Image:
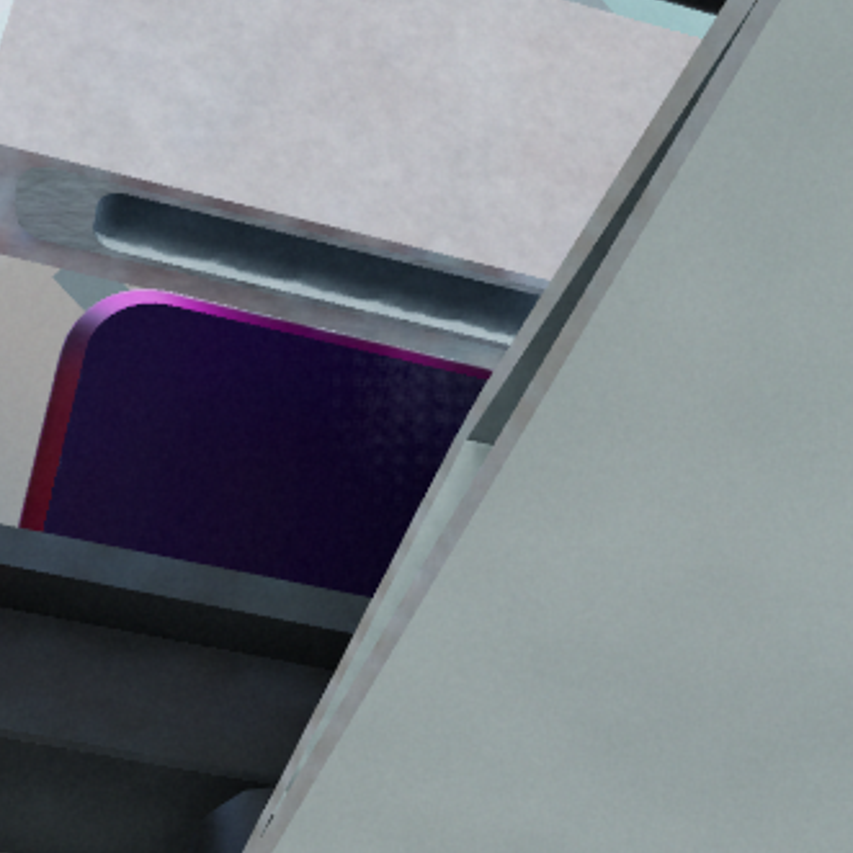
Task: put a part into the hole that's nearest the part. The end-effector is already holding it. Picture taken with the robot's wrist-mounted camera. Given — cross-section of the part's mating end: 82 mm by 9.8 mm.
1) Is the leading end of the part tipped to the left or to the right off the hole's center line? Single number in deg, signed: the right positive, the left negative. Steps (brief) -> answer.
Leading end at (401, 356)
20 mm back along its center line: (379, 499)
If it were straight, that would be at (384, 491)
The difference has a component of 3.6 px to the left
At about 8.18 px/mm, that's 3.6 / 8.18 = 0.4 mm
Its back end leans asin(0.4 / 20) = 1° that way, so its leading end points to the right
Answer: 1
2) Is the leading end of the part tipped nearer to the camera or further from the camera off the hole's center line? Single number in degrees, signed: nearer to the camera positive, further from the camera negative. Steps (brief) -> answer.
If it were straight, the part would be seen about 55° from end-on
It's seen about 62° from end-on
Its back end leans 62 - 55 = 7° further from the camera, so its leading end points nearer to the camera
Answer: 7
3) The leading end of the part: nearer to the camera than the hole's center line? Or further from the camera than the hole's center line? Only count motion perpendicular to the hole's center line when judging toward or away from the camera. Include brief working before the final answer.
Leading end at (401, 356), hole at (397, 290)
Gap along the axis ≈ 19.7 mm
Pushed straight in, it lands at (417, 235)
Its miss has a component of 57.1 px nearer to the camera
Scale that way ≈ 4.54 px/mm
Offset = 57.1 / 4.54 = 12.6 mm
Answer: Nearer
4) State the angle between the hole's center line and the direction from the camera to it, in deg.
53
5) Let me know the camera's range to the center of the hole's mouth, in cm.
22.8 cm
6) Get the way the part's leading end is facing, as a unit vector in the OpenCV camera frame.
[0.13, -0.92, 0.37]
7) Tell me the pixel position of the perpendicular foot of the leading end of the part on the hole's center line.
(382, 407)
